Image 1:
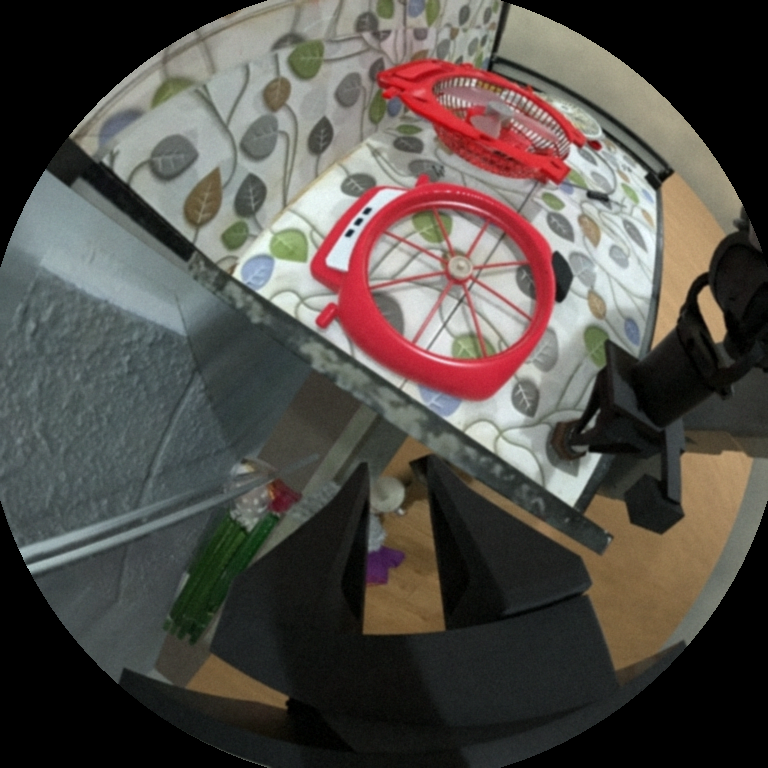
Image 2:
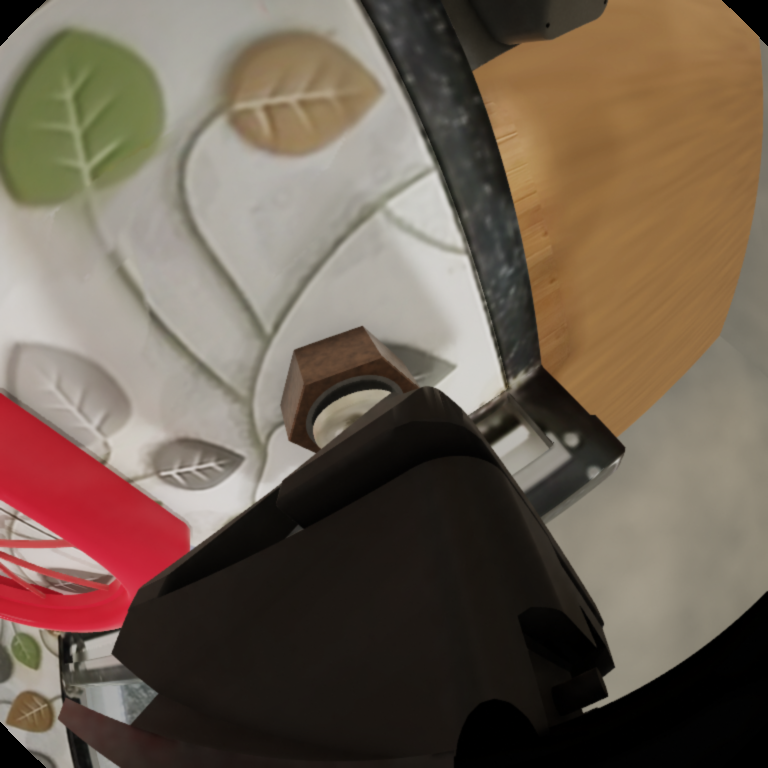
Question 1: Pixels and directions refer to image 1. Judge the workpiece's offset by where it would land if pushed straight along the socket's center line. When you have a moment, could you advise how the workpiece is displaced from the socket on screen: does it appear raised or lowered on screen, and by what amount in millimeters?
Raised, 3 mm
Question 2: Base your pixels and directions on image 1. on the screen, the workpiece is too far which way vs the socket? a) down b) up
b
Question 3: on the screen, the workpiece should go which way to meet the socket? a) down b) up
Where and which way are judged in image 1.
a
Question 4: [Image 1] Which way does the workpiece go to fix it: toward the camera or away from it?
Toward the camera, 2 mm.
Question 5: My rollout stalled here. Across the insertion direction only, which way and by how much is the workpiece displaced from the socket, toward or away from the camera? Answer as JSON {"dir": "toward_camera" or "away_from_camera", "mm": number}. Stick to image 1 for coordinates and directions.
{"dir": "away_from_camera", "mm": 2}
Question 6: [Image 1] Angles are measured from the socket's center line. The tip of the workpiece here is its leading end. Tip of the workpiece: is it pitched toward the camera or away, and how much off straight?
Away, 7°
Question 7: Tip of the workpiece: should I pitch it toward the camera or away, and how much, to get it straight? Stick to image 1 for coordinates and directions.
Toward, 7°
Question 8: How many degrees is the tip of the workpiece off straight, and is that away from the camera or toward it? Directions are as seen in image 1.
7°, away from the camera
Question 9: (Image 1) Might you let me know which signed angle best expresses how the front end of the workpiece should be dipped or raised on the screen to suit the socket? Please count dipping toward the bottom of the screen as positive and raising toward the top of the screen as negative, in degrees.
+5°
